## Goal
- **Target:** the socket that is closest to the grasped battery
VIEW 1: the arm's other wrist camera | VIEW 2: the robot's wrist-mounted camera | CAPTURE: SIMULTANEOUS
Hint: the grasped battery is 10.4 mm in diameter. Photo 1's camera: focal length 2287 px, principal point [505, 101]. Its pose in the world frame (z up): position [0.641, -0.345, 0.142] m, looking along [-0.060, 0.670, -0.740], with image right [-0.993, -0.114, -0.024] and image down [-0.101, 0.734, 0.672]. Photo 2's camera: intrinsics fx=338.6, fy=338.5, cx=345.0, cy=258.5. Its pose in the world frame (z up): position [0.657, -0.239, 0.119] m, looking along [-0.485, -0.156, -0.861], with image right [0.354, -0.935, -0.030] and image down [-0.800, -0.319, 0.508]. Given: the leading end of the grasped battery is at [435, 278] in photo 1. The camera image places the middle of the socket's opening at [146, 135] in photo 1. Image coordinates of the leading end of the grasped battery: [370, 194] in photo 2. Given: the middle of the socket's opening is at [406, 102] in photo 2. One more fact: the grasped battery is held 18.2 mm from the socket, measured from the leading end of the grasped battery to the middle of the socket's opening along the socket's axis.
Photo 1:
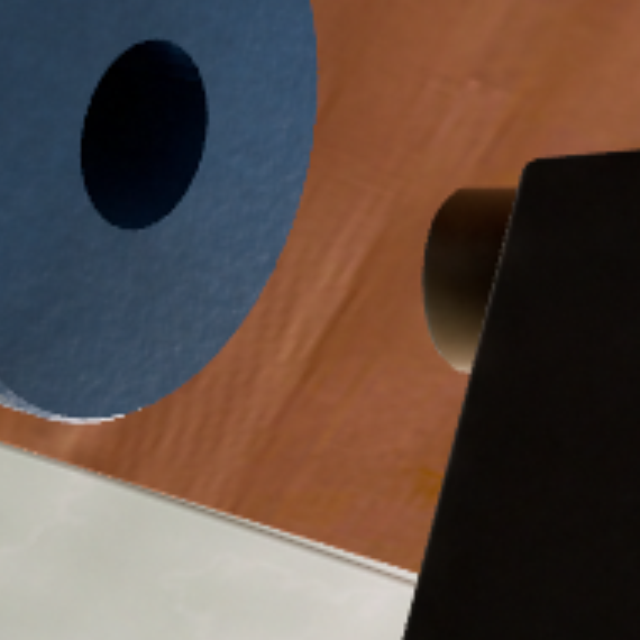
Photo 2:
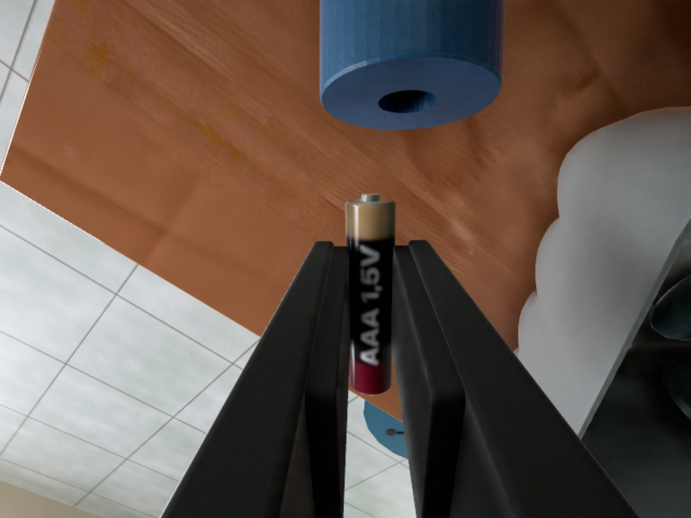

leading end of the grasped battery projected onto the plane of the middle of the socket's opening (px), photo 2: [371, 102]
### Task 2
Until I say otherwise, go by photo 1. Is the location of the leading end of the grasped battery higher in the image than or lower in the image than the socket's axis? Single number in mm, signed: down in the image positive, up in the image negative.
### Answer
4.5
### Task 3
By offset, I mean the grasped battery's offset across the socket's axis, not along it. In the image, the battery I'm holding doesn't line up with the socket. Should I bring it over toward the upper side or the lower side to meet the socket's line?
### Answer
upper
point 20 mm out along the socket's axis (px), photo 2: [405, 203]
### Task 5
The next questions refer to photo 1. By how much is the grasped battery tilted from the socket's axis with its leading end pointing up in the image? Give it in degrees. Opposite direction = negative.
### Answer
-11
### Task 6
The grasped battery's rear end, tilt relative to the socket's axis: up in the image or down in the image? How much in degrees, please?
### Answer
up, 11°
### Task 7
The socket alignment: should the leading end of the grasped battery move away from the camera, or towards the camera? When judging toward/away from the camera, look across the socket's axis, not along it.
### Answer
towards
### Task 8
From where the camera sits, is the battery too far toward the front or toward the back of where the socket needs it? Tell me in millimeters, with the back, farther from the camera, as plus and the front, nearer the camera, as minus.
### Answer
+5.4 mm
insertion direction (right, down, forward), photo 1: [-0.85, -0.15, 0.50]
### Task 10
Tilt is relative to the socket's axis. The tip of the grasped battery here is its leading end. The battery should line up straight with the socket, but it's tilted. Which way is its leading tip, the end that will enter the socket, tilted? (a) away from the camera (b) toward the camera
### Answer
b
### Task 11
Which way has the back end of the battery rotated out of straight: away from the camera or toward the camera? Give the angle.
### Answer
Away from the camera, 7°
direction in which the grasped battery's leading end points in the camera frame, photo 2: [-0.02, -0.96, -0.28]
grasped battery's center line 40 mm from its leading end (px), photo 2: [370, 365]
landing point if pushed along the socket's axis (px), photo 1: [185, 220]
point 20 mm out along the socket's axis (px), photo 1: [430, 194]
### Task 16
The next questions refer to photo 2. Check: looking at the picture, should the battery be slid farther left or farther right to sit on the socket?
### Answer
Farther right
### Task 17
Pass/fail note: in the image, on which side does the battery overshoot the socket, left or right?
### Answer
Left
